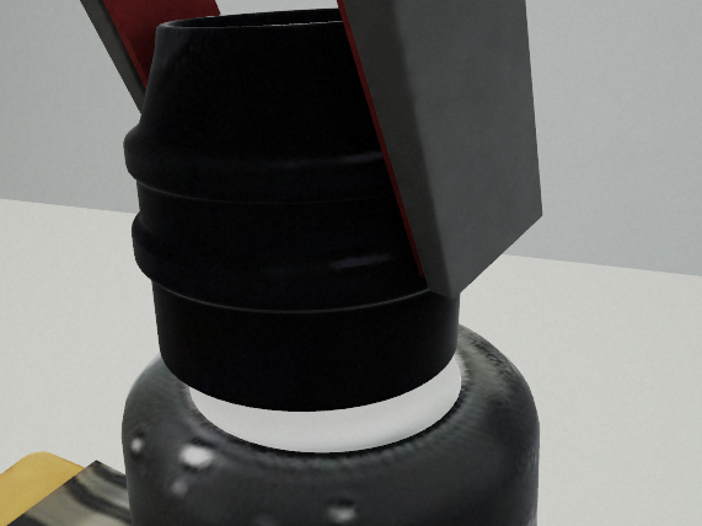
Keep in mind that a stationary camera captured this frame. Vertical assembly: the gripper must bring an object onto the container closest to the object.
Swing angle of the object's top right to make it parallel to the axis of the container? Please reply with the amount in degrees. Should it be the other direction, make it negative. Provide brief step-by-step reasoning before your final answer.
Lower end at (305, 333)
50 mm back along its center line: (298, 81)
If it were straight, that would be at (294, 82)
The difference has a component of 3.8 px right
At about 5.68 px/mm, that's 3.8 / 5.68 = 0.7 mm
Its top leans asin(0.7 / 50) = 1° that way, so its lower end points left
So: -1
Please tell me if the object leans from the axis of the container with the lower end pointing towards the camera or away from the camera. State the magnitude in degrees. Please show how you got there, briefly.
Lower end at (305, 333)
50 mm back along its center line: (298, 81)
If it were straight, that would be at (294, 82)
The difference has a component of 1.0 px away from the camera
At about 0.89 px/mm, that's 1.0 / 0.89 = 1.1 mm
Its top leans asin(1.1 / 50) = 1° that way, so its lower end points towards the camera
So: towards, 1°
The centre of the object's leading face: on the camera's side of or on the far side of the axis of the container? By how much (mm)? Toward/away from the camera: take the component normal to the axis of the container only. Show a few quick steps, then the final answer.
Lower end at (305, 333), container at (320, 368)
Gap along the axis ≈ 1.3 mm
Pushed straight on, it lands at (306, 339)
Its miss has a component of 30.1 px away from the camera
Scale that way ≈ 2.51 px/mm
Offset = 30.1 / 2.51 = 12.0 mm
So: far side, 12.0 mm
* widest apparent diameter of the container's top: 356 px
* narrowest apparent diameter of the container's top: 185 px
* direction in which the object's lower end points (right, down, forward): [0.06, 0.92, 0.39]
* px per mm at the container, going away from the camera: 2.7
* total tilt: 1°
